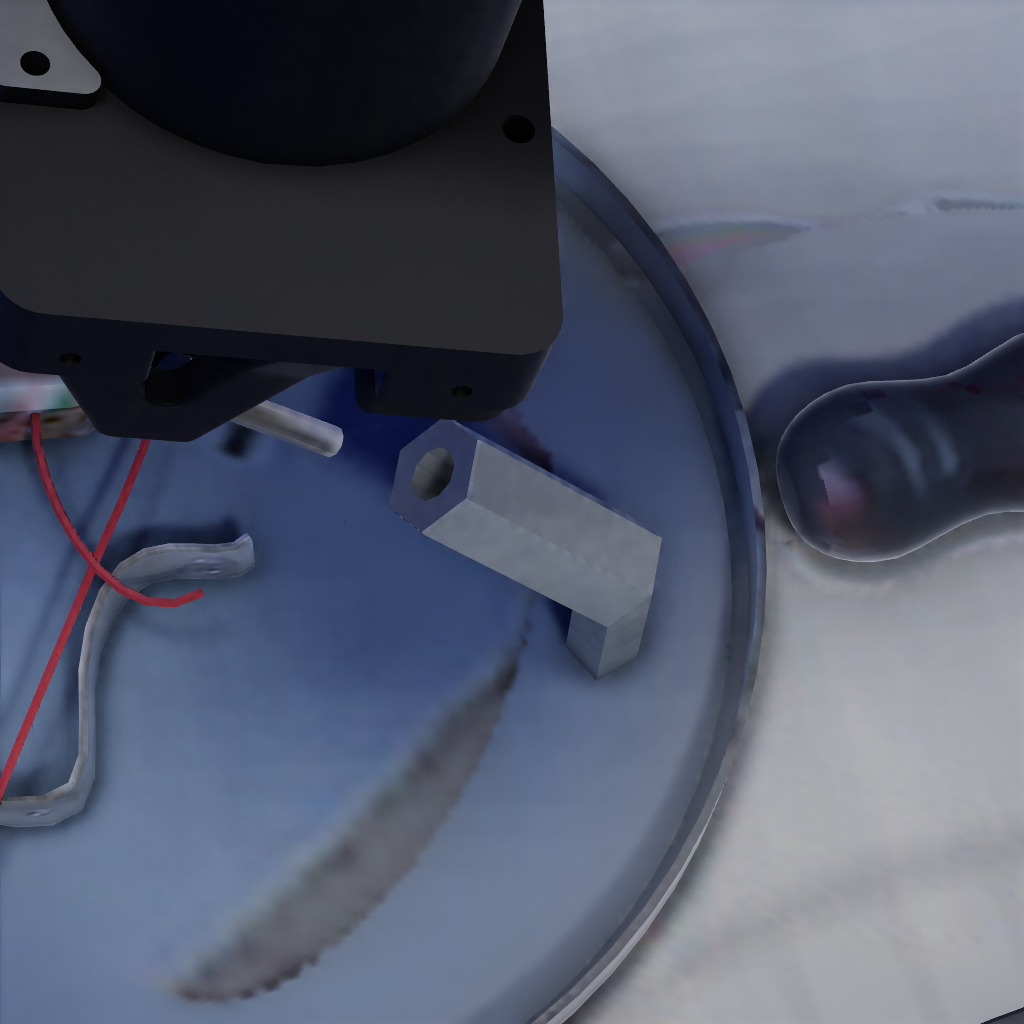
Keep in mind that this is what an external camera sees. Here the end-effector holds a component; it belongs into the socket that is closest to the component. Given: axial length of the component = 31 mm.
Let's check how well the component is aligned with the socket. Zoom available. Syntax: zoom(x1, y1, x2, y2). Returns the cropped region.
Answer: zoom(190, 250, 550, 610)
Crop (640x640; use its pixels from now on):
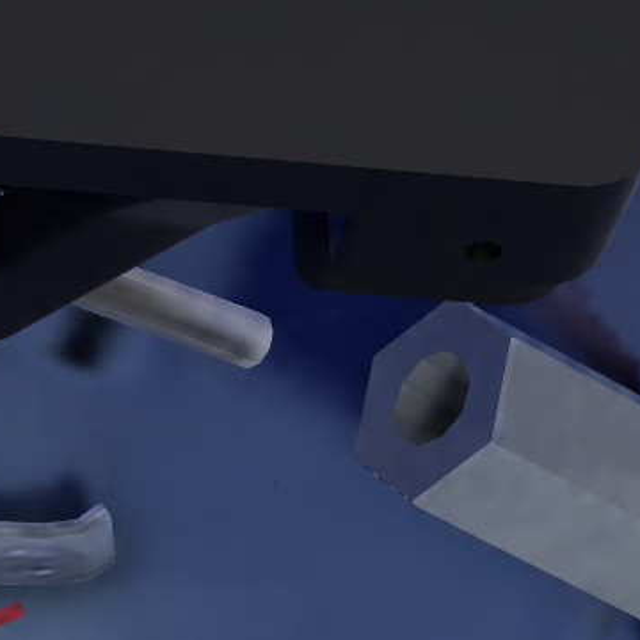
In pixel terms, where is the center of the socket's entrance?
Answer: x=431, y=398
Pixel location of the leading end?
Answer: x=253, y=340
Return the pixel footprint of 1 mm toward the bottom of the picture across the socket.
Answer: 12.1
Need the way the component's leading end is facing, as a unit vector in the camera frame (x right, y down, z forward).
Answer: [0.71, 0.26, 0.65]
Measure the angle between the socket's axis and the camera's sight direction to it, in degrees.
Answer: 49.2°
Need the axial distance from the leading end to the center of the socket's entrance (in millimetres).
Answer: 12.6 mm
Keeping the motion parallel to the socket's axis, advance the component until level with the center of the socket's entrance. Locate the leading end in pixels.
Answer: x=356, y=394
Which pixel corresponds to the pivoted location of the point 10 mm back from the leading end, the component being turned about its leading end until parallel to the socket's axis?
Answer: x=168, y=296
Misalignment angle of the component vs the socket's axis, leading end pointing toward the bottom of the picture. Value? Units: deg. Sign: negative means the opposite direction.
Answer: -5.7
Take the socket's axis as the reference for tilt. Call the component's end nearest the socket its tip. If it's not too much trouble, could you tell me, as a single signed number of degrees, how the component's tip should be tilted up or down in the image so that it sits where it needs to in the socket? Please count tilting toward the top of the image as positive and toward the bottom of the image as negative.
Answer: -5.7°
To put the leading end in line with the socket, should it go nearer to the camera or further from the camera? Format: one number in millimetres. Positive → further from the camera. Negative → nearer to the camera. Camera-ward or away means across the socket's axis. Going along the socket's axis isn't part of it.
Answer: -8.7
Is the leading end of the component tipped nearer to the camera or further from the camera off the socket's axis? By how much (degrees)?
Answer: Nearer, 1.2°
